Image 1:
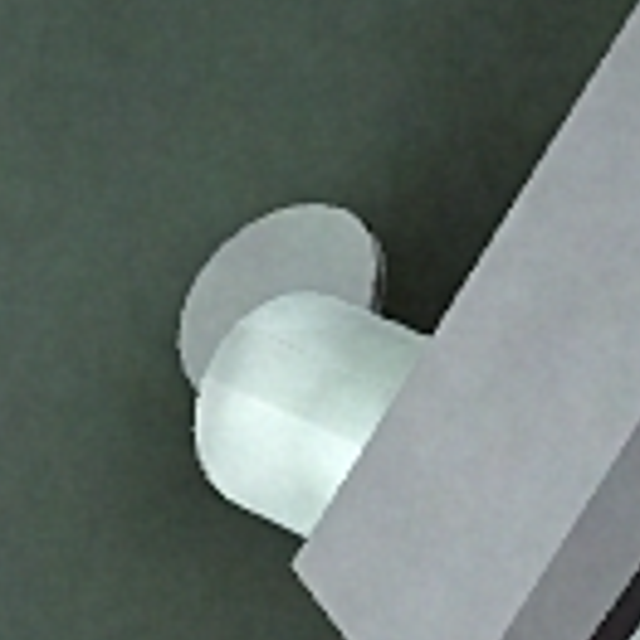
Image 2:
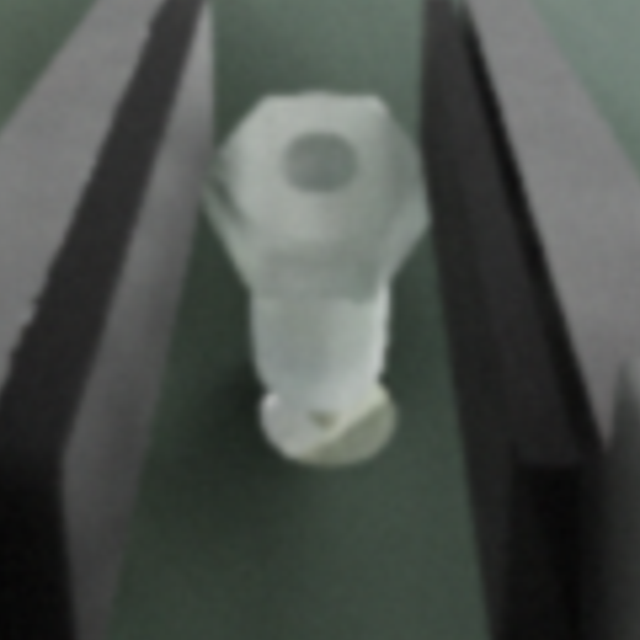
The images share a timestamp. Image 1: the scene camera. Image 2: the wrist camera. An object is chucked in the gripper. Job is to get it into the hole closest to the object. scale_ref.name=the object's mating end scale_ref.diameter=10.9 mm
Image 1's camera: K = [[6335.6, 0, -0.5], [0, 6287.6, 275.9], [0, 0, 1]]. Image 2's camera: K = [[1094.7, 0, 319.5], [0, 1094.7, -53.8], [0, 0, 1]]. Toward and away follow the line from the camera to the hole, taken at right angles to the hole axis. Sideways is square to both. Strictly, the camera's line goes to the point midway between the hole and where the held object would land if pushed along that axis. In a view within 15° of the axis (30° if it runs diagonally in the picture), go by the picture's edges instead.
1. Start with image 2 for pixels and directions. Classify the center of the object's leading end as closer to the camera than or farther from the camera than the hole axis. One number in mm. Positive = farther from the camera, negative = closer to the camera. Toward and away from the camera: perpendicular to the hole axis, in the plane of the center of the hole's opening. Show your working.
Image 2: leading end at (319, 355), hole at (328, 409)
Image 1: leading end at (279, 398), hole at (282, 307)
Let g be the gap along the axis, d the offset away from image 2's camera, and s the offset to the right in image 2
s ≈ -0.8 mm
In image 2 it looks 4.2 mm out along the axis: 0.68 g + 0.73 d = 4.2
In image 1 it looks 3.2 mm across the axis (down is positive): 0.94 d + 0.35 s = 3.2
Solving: g = 2.2 mm, d = 3.7 mm
Final answer: 3.7
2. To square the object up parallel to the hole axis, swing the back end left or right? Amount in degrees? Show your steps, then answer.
Leading end at (319, 355)
20 mm back along its center line: (318, 206)
If it were straight, that would be at (319, 160)
The difference has a component of 0.1 px left
At about 13.19 px/mm, that's 0.1 / 13.19 = 0.0 mm
Its back end leans asin(0.0 / 20) = 0° that way
Final answer: 0°
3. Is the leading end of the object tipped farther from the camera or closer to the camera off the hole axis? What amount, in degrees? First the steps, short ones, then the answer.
If it were straight, the object would be seen about 45° from end-on
It's seen about 31° from end-on
Its back end leans 45 - 31 = 14° closer to the camera, so its leading end points farther from the camera
Final answer: 14° farther
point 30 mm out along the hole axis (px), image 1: (614, 629)
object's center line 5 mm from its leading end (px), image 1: (342, 426)
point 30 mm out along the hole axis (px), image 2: (330, 99)
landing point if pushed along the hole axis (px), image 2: (319, 374)
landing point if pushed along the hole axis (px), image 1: (257, 376)
